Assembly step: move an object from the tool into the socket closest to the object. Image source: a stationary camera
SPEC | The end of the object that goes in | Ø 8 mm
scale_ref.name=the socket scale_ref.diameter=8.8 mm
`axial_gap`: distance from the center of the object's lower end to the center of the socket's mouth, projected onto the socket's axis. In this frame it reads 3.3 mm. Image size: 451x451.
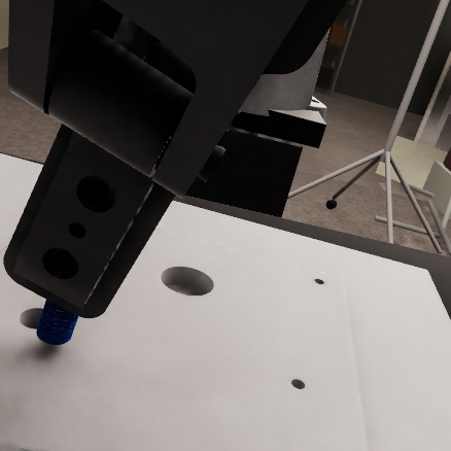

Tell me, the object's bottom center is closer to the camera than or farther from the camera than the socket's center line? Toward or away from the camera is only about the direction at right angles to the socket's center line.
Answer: Closer
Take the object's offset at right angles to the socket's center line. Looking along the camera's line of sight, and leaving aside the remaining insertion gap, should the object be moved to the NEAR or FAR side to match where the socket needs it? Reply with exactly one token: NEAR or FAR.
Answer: FAR
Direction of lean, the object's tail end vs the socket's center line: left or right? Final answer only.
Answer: Right
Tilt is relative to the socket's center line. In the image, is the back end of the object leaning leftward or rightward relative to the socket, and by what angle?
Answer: Rightward, 9°
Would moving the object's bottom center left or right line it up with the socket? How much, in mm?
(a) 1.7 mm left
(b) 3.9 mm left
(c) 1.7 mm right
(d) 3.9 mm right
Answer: b
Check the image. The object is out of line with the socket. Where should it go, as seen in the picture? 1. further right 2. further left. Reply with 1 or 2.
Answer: 2
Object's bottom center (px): (53, 334)
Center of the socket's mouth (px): (38, 318)
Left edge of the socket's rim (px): (19, 317)
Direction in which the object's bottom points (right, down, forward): [-0.42, 0.78, 0.47]
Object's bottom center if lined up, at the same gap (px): (38, 307)
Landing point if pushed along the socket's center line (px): (52, 345)
